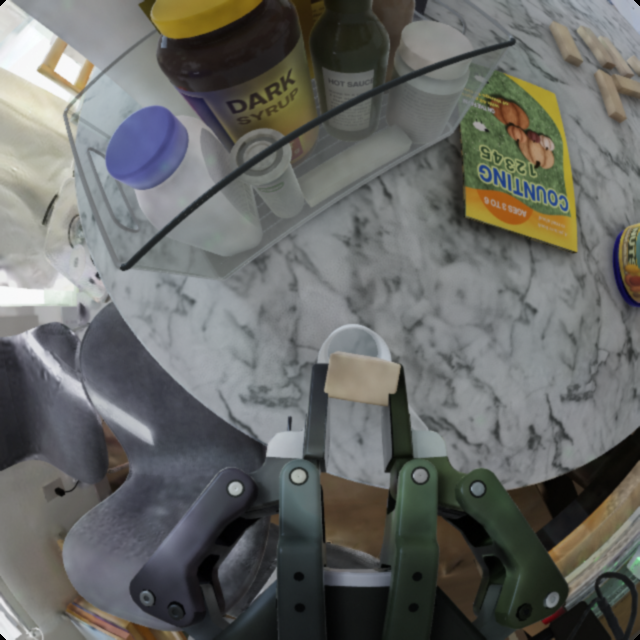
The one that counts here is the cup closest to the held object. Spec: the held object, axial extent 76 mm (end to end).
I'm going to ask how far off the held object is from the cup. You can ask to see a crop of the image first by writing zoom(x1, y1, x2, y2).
zoom(260, 320, 410, 470)
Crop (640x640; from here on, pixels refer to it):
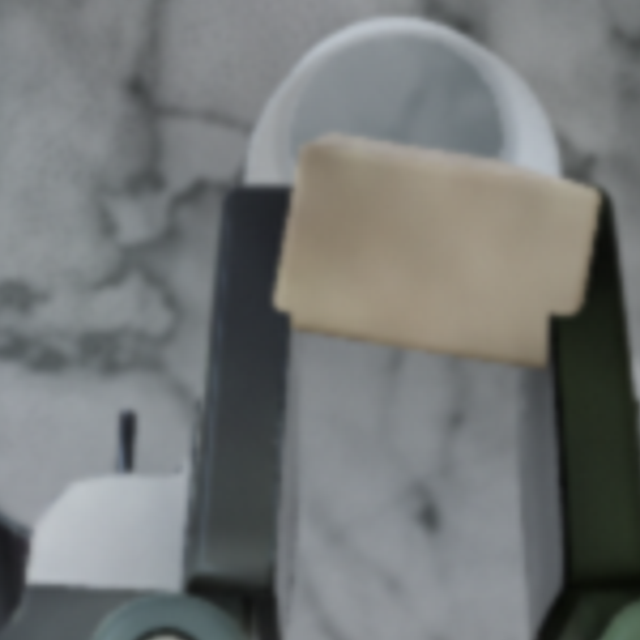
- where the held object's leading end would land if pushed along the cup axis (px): [405, 184]

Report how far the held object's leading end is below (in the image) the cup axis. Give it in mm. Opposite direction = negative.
-0.4
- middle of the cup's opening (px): [403, 186]

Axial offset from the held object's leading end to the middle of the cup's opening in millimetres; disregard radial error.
Can't tell exactly from nearly end-on: roughly 3 to 24 mm. A look from the side would help.
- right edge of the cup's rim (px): [554, 186]

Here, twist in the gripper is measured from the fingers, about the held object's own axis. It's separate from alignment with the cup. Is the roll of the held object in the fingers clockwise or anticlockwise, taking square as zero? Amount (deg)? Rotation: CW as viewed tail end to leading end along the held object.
9° clockwise
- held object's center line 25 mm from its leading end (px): [414, 215]
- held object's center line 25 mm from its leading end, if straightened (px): [414, 242]

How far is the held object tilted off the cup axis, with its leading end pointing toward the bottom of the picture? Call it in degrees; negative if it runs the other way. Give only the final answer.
8

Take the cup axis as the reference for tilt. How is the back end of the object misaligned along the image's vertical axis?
Tilted up
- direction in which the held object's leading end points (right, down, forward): [0.08, 0.09, 0.99]
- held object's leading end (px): [408, 202]
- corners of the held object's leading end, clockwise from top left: [328, 132], [506, 161], [487, 270], [309, 241]
